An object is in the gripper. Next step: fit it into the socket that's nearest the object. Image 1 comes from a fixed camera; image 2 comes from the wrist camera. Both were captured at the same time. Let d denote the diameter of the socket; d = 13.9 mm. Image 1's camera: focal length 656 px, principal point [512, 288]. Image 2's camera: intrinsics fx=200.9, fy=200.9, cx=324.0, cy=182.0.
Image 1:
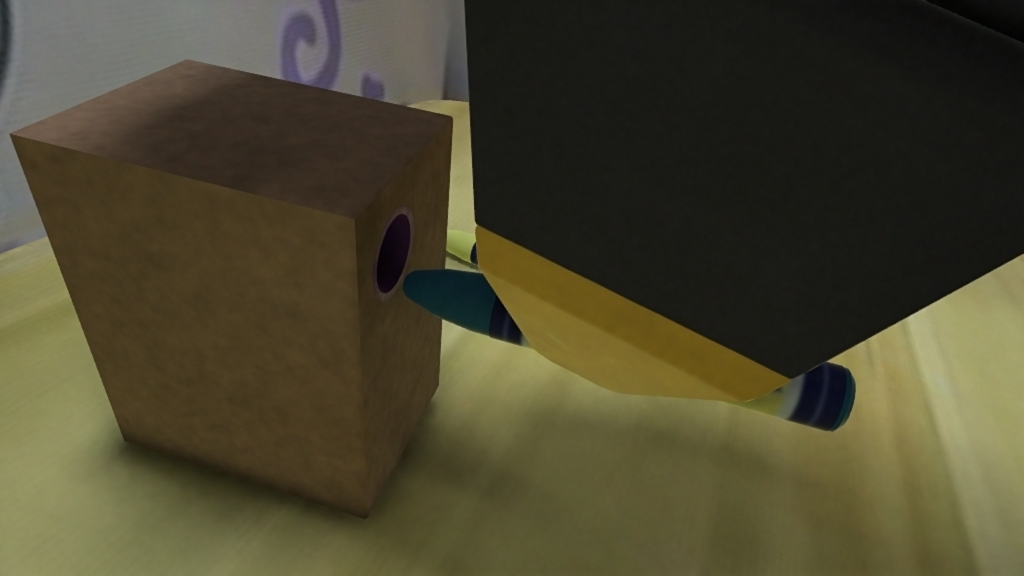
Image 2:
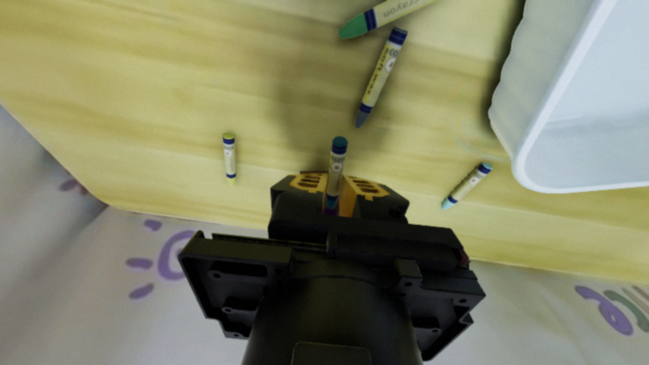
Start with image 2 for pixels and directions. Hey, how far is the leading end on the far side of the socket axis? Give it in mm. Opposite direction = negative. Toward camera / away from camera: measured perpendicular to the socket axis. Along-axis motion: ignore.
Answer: 4.8

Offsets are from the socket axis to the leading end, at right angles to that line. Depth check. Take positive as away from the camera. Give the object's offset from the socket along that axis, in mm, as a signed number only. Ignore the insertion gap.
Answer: +4.8

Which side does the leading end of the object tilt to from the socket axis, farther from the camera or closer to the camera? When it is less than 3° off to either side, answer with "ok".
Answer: ok

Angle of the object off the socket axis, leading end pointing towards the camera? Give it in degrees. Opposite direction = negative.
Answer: -0.1

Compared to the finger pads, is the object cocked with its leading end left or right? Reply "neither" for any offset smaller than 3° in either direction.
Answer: neither

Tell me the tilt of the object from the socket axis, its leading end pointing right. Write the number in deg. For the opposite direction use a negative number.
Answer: -1.2

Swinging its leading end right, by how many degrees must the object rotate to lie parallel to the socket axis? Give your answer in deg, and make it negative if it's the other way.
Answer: 1.2

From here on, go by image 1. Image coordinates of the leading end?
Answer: [406, 282]

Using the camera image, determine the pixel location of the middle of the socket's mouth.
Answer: [394, 253]

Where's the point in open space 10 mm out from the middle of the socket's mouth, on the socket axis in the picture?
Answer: [449, 267]

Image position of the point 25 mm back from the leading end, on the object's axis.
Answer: [545, 320]

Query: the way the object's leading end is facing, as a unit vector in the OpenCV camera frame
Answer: [-0.95, -0.25, 0.18]

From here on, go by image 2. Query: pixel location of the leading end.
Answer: [330, 208]

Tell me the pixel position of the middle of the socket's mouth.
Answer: [329, 214]

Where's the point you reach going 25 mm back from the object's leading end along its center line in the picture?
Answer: [333, 189]

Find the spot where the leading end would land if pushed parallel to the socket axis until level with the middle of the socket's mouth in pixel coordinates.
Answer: [330, 209]

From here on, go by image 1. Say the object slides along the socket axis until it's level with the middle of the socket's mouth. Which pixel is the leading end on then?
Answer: [392, 279]
